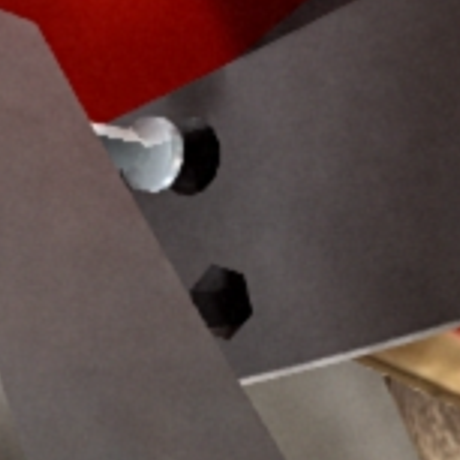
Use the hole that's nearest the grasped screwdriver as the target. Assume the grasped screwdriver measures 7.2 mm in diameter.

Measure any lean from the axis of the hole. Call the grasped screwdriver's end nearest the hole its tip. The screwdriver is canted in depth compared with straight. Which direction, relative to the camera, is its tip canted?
Toward the camera

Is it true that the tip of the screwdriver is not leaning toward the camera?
No

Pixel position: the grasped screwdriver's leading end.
(159, 155)

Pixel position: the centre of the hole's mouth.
(189, 156)

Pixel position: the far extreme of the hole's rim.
(159, 152)

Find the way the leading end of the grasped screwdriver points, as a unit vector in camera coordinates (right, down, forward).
[0.71, 0.23, 0.66]

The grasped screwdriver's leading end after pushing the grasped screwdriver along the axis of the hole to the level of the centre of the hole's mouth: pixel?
(184, 159)
